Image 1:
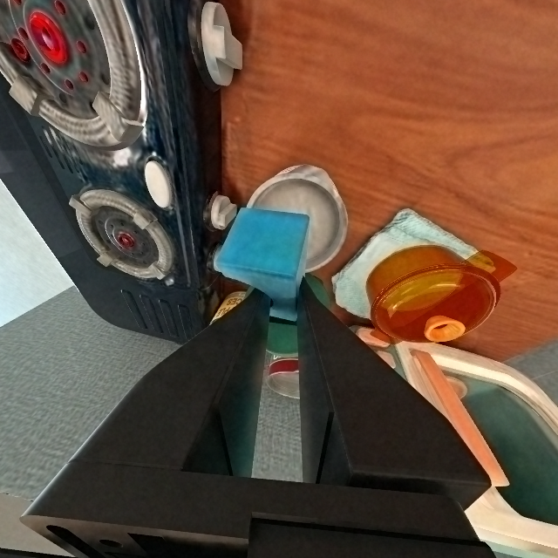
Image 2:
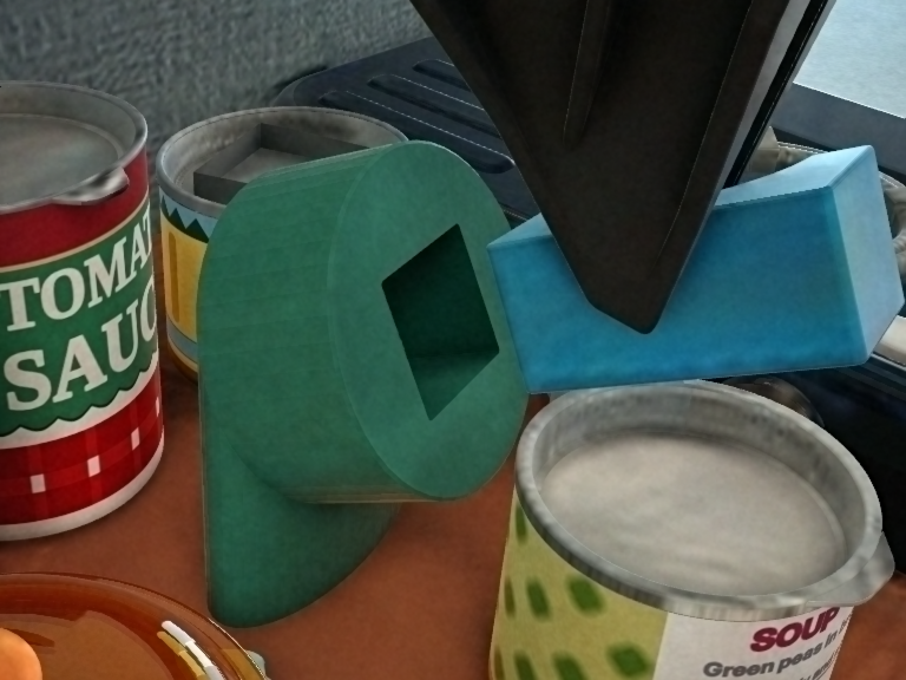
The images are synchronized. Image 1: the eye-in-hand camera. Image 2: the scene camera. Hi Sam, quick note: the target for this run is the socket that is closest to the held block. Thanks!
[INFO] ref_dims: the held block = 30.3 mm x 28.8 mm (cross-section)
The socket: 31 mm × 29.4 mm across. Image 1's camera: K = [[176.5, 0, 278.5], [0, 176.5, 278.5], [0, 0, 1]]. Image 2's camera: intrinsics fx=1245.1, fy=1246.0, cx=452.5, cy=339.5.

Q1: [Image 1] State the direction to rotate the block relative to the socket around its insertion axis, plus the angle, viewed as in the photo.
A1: counterclockwise, 5°
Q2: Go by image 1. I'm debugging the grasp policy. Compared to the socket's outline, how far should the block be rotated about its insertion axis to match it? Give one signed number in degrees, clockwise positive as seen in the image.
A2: -5°
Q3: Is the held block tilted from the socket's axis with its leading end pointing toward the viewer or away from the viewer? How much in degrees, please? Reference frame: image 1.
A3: 1° away
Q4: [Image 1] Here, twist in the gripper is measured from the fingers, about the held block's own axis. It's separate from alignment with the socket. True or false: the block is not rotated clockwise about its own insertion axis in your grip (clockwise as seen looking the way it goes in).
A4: False
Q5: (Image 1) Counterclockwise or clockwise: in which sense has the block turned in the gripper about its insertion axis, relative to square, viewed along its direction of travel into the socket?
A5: Clockwise
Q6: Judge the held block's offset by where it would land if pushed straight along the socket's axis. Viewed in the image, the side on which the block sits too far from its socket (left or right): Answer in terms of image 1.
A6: Left
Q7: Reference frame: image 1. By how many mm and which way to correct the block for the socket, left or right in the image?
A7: 3.4 mm right
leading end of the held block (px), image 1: (278, 296)
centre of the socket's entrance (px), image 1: (285, 305)
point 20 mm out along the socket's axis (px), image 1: (283, 295)
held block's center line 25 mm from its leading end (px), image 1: (274, 280)
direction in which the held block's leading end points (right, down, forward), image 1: [0.09, 0.45, 0.89]
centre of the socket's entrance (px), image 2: (444, 319)
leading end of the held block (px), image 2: (539, 295)
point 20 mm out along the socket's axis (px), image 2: (531, 309)
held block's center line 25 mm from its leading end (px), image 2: (660, 279)
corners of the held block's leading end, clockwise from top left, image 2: (481, 247), (555, 202), (591, 338), (523, 396)
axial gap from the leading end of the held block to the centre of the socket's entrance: 20.7 mm
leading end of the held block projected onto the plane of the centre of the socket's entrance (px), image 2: (449, 306)
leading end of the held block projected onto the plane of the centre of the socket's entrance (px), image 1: (281, 306)
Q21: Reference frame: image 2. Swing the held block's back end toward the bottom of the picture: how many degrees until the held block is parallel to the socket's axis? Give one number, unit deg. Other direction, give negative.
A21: 1
